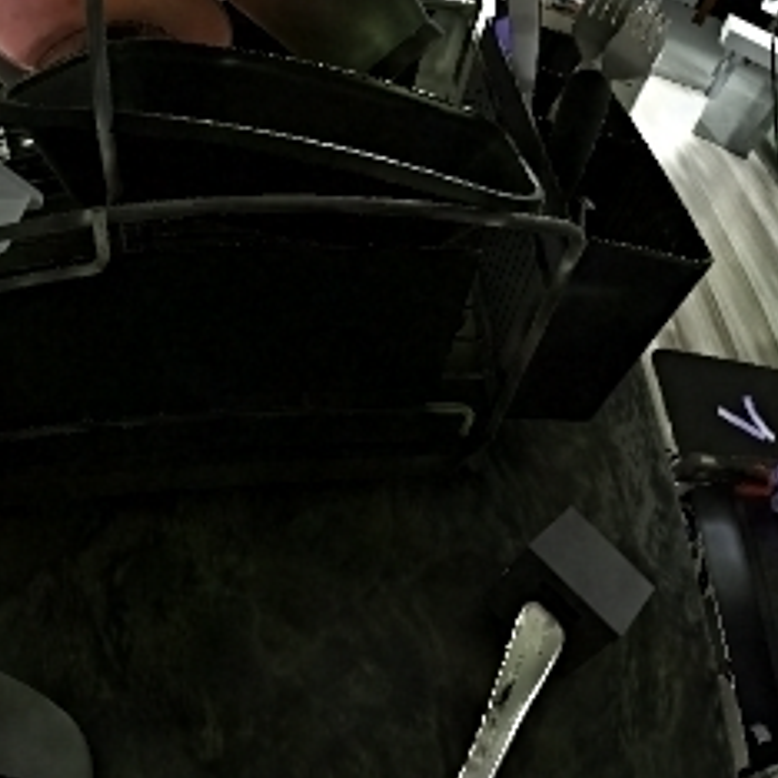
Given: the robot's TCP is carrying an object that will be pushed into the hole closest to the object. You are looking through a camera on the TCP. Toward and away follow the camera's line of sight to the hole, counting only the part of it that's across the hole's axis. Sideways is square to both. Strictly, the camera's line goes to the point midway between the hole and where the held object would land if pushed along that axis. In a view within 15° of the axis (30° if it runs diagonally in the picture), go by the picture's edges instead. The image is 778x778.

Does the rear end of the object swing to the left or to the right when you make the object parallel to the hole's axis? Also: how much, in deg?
11° left
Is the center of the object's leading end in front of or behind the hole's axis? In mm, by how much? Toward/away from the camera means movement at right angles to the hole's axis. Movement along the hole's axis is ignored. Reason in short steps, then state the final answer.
Leading end at x=547, y=613, hole at x=560, y=601
Gap along the axis ≈ 12.5 mm
Pushed straight in, it lands at x=562, y=596
Its miss has a component of 5.3 px toward the viewer
Scale that way ≈ 1.7 px/mm
Offset = 5.3 / 1.7 = 3.1 mm
Final answer: 3.1 mm in front
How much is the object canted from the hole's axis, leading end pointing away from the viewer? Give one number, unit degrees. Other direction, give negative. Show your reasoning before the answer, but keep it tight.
If it were straight, the object would be seen about 48° from end-on
It's seen about 37° from end-on
Its rear end leans 48 - 37 = 11° toward the viewer, so its leading end points away from the viewer
Final answer: 11
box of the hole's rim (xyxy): [539, 581, 580, 621]
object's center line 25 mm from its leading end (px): x=531, y=652
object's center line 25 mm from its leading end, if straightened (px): x=514, y=651
